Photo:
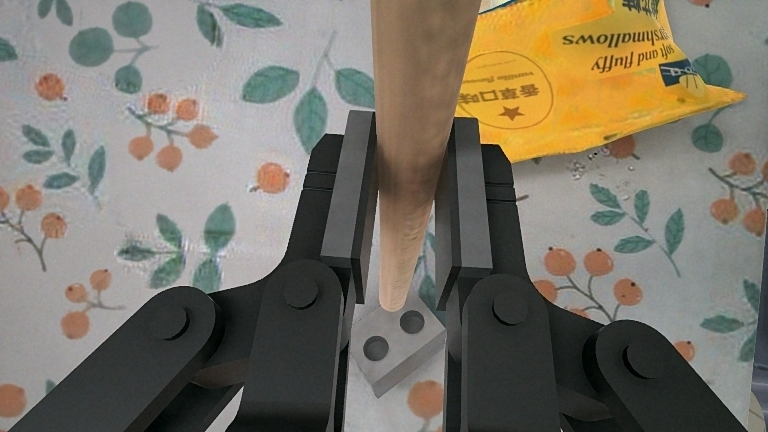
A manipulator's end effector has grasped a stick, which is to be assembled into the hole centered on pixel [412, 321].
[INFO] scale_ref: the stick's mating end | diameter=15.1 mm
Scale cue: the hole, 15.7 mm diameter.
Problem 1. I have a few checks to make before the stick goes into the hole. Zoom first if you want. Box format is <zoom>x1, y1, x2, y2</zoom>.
<zoom>330, 220, 470, 360</zoom>
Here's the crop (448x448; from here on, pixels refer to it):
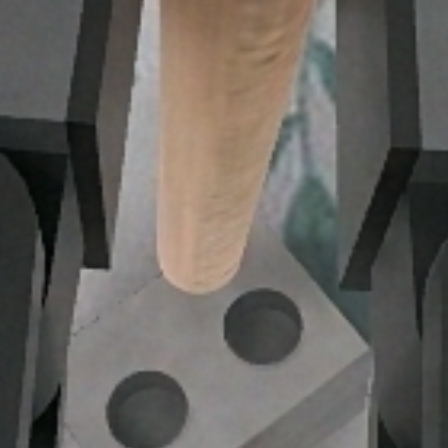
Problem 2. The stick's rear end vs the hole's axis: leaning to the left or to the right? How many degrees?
Right, 4°
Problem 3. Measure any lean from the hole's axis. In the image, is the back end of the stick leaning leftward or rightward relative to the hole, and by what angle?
Rightward, 4°
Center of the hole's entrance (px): (262, 326)
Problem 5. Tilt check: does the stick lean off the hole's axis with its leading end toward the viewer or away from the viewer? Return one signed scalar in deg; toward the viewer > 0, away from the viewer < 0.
-13
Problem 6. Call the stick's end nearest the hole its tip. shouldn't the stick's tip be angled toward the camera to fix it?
yes
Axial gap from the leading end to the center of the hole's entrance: 31.6 mm
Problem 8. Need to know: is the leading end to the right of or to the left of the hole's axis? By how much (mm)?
Left, 9.9 mm
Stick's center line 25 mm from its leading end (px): (203, 218)
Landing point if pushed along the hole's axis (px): (211, 321)
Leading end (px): (199, 252)
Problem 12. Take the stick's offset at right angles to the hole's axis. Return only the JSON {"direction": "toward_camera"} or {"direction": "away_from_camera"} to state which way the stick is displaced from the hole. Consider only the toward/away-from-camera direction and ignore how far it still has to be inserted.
{"direction": "away_from_camera"}
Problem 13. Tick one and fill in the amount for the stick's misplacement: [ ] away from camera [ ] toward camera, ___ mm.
Away from camera, 2.4 mm
